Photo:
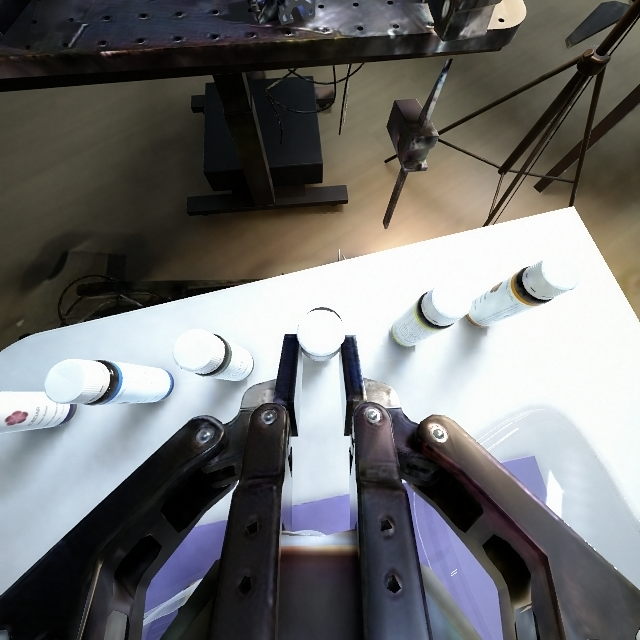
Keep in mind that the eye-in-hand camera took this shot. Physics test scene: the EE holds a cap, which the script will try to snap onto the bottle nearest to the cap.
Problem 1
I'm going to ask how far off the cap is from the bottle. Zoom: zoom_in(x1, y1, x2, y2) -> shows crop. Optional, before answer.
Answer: zoom_in(270, 280, 380, 390)
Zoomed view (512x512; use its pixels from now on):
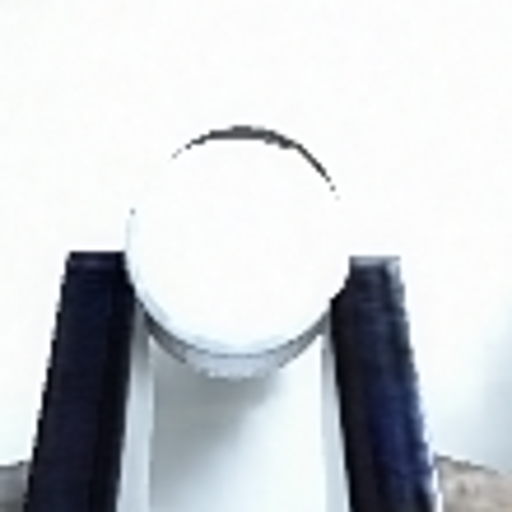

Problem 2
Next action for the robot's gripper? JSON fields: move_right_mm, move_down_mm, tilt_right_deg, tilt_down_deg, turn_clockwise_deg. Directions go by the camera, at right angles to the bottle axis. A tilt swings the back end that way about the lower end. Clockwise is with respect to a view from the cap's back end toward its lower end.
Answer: {"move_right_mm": 1.1, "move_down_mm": -10.6, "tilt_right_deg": -1, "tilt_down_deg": 0, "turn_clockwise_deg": 0}

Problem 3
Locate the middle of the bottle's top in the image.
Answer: [244, 200]

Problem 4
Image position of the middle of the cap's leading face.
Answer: [235, 273]

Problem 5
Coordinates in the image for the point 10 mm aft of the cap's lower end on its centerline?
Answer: [236, 253]

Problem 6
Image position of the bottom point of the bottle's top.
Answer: [244, 271]

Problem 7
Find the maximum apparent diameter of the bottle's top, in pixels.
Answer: 142 px

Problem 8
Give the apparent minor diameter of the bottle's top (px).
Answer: 136 px

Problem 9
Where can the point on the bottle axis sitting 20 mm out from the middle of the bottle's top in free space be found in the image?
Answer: [246, 150]

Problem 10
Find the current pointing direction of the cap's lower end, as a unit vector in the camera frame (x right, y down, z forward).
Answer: [-0.01, 0.26, 0.97]

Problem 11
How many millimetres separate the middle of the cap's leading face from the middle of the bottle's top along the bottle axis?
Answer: Hard to tell from nearly end-on: probably 6 to 21 mm. A side view would settle it.

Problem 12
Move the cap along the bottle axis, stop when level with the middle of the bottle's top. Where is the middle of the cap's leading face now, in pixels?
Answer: [234, 293]

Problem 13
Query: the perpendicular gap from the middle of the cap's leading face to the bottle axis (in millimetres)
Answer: 10.7 mm
